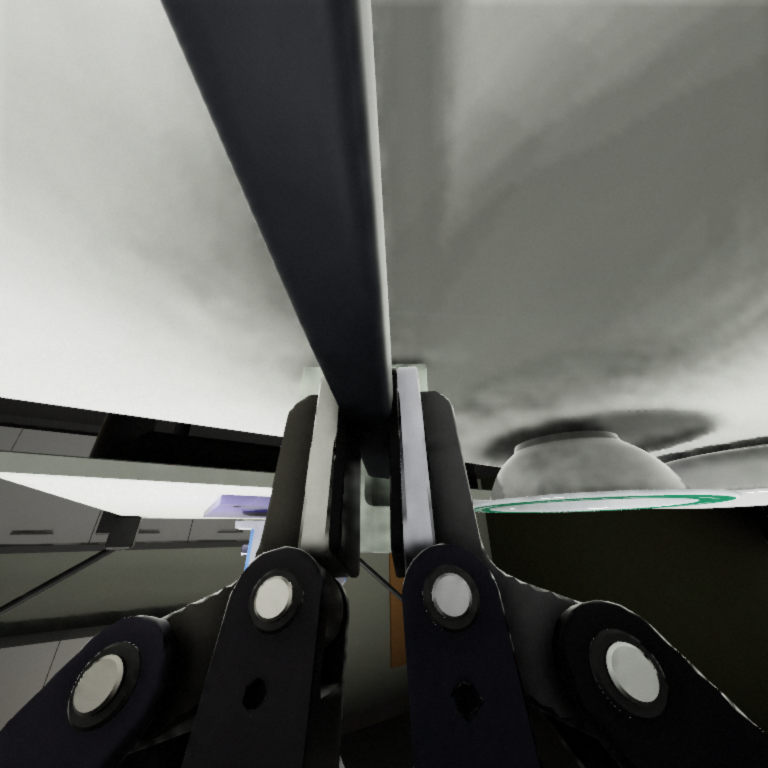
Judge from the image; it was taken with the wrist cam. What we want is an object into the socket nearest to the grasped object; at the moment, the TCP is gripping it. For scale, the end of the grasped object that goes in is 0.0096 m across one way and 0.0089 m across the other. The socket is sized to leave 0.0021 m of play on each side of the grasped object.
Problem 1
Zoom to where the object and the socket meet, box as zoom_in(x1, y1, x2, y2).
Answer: zoom_in(330, 420, 450, 540)
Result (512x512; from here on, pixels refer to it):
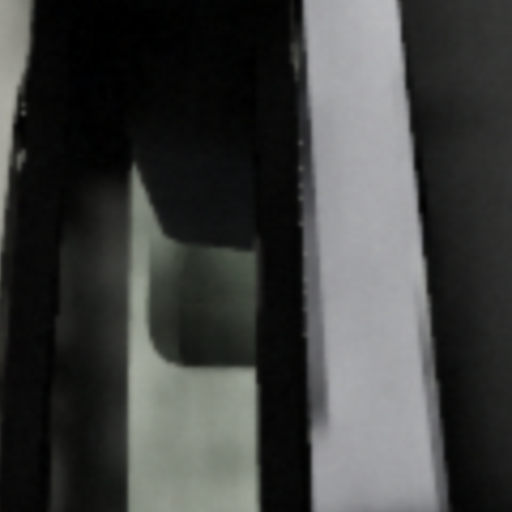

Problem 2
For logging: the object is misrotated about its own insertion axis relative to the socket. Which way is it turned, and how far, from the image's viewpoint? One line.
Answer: clockwise 5 degrees

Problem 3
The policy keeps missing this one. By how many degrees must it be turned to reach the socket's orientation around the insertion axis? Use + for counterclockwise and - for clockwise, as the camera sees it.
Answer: 5°

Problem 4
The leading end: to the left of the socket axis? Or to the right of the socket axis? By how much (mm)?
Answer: 0.2 mm right

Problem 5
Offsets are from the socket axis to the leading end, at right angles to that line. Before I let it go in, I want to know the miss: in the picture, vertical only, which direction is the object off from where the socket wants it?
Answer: Up

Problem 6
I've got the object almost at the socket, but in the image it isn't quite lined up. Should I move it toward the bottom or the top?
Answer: bottom

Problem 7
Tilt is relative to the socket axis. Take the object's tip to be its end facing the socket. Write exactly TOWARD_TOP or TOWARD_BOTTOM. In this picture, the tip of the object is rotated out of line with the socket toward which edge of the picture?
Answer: TOWARD_BOTTOM

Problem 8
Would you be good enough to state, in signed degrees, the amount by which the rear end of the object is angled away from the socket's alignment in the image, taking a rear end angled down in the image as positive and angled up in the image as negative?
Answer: -5°

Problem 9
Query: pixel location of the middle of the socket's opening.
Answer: (231, 281)

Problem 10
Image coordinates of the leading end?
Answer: (222, 194)

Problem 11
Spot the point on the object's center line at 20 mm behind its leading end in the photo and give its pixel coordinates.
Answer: (200, 99)

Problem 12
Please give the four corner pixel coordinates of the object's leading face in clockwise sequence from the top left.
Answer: (171, 134), (286, 144), (277, 256), (156, 245)

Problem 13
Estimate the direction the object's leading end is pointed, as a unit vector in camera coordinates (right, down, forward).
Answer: [0.07, 0.53, 0.85]

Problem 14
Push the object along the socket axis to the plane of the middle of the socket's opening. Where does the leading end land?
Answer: (233, 218)

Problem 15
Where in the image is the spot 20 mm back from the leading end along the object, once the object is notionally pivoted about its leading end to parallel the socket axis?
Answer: (192, 129)

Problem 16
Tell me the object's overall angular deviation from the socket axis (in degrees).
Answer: 6
